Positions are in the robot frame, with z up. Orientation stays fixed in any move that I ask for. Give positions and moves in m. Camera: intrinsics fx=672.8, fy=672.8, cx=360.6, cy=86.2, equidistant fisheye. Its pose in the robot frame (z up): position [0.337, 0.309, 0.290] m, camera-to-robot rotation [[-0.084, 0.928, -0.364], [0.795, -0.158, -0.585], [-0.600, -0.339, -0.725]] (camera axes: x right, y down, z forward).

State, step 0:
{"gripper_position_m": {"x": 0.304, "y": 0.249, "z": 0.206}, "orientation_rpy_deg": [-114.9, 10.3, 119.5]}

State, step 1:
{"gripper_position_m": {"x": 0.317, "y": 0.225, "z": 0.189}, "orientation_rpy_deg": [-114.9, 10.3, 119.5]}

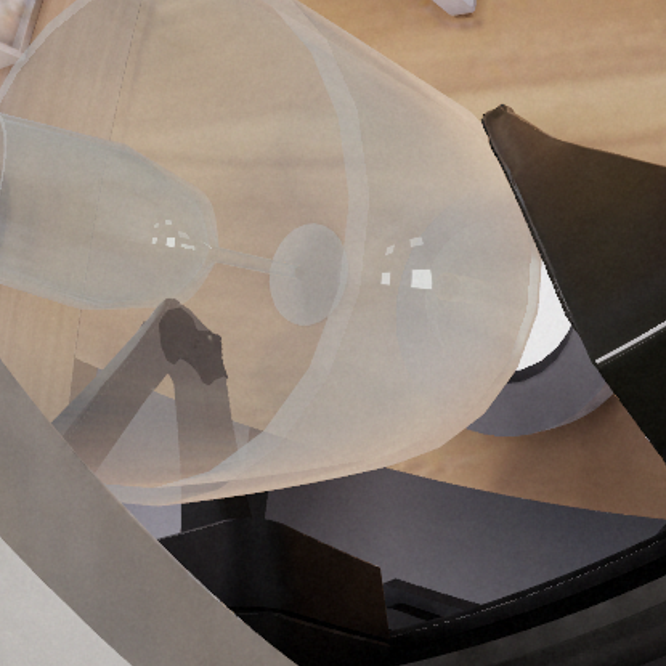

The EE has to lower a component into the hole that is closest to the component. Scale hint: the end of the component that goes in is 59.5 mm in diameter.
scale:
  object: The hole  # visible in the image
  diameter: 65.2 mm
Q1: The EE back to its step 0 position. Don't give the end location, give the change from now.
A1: {"x": -0.013, "y": 0.024, "z": 0.017}
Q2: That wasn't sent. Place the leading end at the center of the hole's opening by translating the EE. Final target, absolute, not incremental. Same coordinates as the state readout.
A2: {"x": 0.320, "y": 0.214, "z": 0.161}
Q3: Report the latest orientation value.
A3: [-114.9, 10.3, 119.5]
